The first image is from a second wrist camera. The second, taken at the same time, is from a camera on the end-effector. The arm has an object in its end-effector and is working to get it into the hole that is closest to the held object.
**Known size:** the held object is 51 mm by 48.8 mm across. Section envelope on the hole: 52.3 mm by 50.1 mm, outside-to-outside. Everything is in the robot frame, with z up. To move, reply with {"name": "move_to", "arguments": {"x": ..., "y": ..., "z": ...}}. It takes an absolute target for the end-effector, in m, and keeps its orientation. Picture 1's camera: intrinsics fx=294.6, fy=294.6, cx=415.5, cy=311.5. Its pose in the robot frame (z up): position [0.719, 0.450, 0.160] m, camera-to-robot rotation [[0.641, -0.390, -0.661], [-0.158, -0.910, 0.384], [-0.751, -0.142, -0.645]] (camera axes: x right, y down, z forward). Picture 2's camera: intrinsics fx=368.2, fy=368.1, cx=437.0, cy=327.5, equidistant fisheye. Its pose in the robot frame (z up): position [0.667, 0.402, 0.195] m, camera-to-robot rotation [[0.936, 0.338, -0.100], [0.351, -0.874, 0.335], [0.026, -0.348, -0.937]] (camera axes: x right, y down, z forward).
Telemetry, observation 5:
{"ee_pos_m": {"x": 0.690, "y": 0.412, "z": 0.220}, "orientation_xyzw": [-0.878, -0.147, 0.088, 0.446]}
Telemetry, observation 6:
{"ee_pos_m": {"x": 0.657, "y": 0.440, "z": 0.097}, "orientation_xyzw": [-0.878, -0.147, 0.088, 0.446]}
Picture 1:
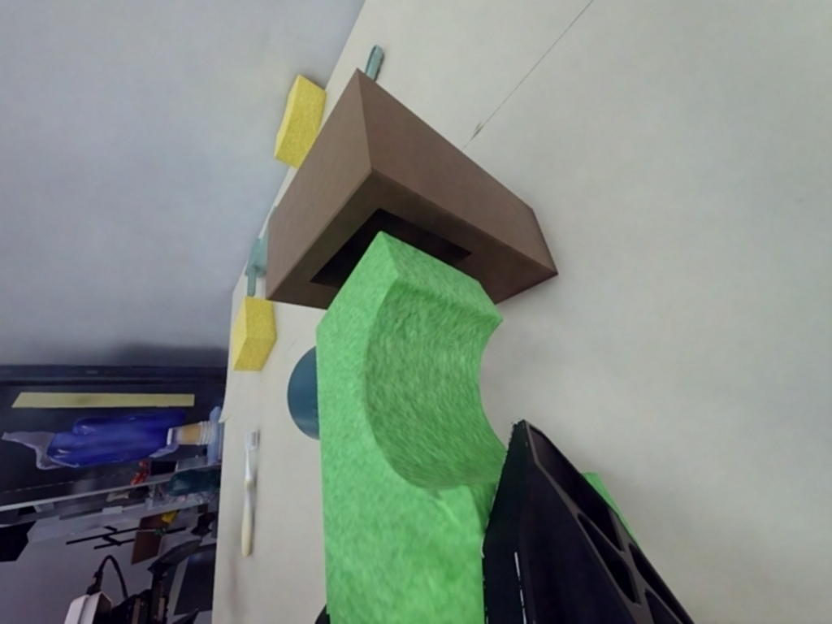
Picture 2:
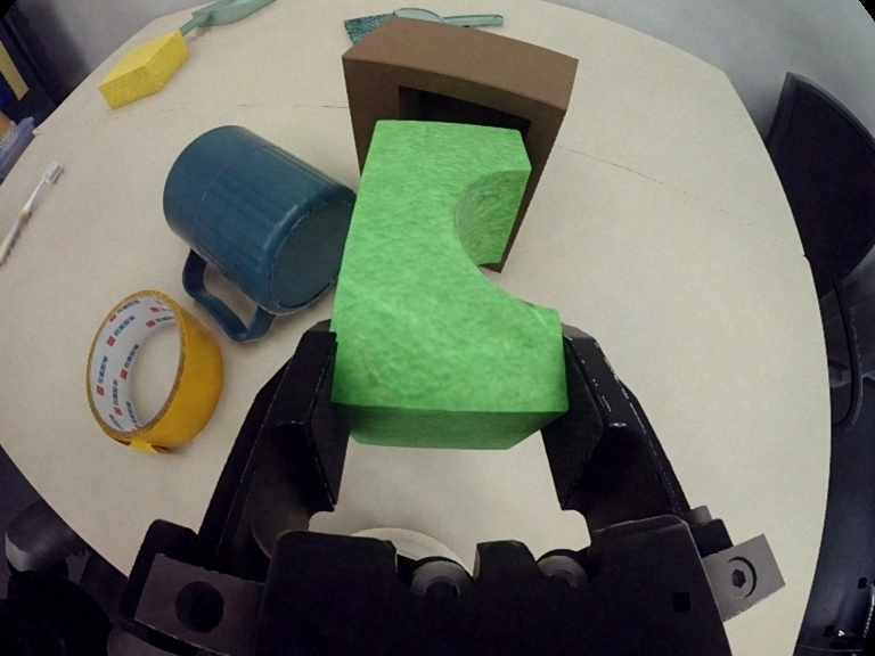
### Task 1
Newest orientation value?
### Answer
[-0.878, -0.147, 0.088, 0.446]
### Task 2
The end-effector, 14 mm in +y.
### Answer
{"name": "move_to", "arguments": {"x": 0.657, "y": 0.454, "z": 0.097}}
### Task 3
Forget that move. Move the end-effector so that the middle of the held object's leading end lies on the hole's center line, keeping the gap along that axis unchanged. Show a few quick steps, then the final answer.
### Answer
Now at {"x": 0.657, "y": 0.440, "z": 0.097}
Move by {"x": 0.000, "y": 0.000, "z": 0.001}
x: 0.657 + 0.000 = 0.657
y: 0.440 + 0.000 = 0.440
z: 0.097 + 0.001 = 0.098
So: {"name": "move_to", "arguments": {"x": 0.657, "y": 0.440, "z": 0.098}}
